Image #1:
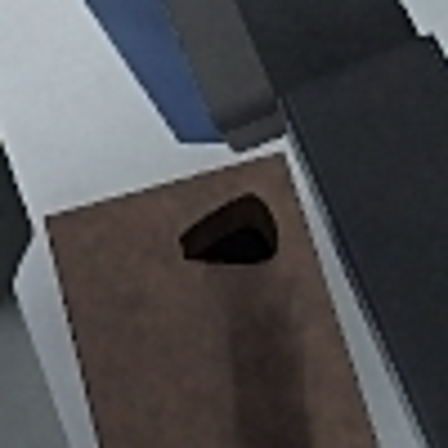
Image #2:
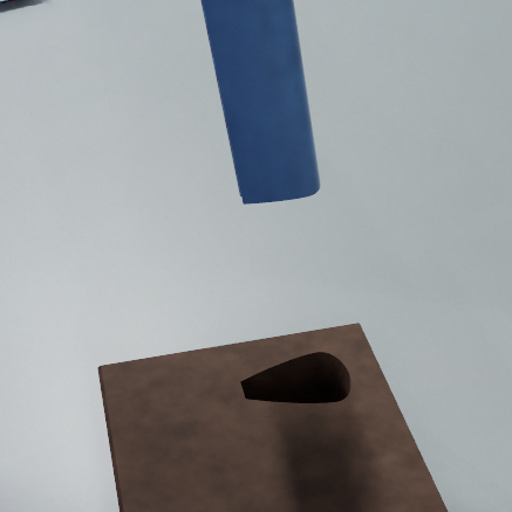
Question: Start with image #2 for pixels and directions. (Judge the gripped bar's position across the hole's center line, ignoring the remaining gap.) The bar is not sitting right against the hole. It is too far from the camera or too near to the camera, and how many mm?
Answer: Too far from the camera, by 12.8 mm.

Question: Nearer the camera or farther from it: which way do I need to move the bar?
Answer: Nearer the camera.

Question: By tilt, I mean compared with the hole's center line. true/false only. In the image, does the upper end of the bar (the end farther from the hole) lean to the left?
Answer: true

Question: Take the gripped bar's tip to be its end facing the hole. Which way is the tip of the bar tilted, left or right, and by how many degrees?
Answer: Right, 6.3 degrees

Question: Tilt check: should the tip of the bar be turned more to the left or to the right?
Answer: left

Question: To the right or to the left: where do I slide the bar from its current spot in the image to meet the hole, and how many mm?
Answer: To the right, 1.4 mm

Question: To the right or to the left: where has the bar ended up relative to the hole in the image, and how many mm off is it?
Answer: To the left, 1.4 mm

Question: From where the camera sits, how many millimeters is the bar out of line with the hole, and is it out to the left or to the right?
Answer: 1.4 mm, to the left
